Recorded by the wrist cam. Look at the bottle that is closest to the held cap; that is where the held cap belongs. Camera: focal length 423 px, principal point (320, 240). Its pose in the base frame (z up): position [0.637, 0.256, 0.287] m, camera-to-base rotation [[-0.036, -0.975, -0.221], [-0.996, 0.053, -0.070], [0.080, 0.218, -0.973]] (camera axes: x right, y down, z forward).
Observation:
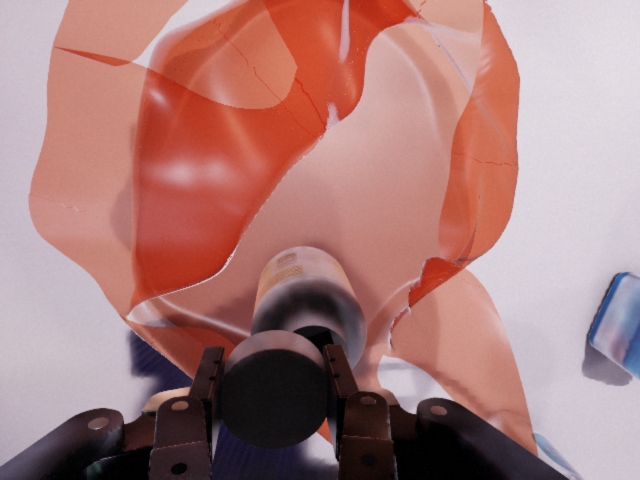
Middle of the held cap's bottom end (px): (275, 378)
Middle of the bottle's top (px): (312, 359)
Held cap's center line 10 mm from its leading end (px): (275, 393)
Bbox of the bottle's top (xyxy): [276, 325, 348, 392]
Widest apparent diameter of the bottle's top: 73 px
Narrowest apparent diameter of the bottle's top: 66 px
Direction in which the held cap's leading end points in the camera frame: [-0.09, -0.22, 0.97]
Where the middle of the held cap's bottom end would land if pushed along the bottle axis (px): (276, 355)
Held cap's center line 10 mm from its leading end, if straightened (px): (275, 393)
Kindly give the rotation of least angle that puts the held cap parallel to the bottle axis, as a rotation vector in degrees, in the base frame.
[-1, 0, 0]
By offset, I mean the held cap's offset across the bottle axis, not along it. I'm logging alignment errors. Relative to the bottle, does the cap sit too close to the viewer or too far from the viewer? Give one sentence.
It sits too close to the viewer.
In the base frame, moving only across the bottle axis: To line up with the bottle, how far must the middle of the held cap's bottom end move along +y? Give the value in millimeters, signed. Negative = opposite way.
-15
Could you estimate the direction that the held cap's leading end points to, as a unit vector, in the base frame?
[0.01, 0.01, -1.00]
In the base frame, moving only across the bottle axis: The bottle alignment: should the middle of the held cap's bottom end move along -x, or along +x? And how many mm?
3 mm -x
